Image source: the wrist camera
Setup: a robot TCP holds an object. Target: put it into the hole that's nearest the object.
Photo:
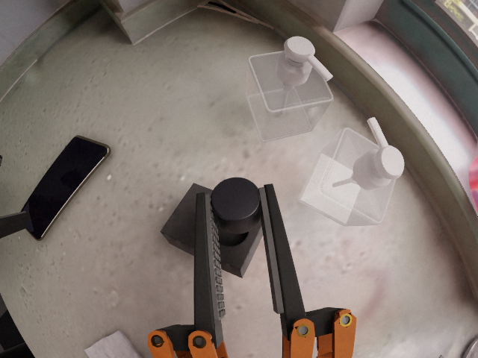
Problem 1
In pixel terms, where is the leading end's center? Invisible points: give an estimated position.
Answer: [238, 213]
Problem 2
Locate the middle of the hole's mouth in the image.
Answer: [230, 229]
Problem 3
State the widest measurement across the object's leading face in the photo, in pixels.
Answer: 45 px
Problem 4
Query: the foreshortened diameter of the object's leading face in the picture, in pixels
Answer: 40 px
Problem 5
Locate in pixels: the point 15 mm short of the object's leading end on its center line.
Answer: [236, 200]
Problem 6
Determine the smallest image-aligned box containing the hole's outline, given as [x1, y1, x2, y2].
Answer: [212, 213, 248, 246]
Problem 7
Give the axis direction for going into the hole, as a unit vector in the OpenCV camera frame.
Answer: [0.07, 0.62, 0.78]
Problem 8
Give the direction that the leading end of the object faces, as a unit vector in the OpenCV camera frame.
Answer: [0.06, 0.56, 0.83]
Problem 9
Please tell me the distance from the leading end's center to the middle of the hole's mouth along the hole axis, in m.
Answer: 0.0357 m
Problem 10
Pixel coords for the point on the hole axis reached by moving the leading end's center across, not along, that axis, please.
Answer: [224, 203]
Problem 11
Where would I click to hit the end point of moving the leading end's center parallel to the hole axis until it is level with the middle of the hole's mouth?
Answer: [241, 238]
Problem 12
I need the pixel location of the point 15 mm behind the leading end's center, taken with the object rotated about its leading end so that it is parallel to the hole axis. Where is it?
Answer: [236, 198]
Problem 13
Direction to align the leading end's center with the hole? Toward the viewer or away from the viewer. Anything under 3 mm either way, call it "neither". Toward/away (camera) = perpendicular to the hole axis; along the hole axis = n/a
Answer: Away
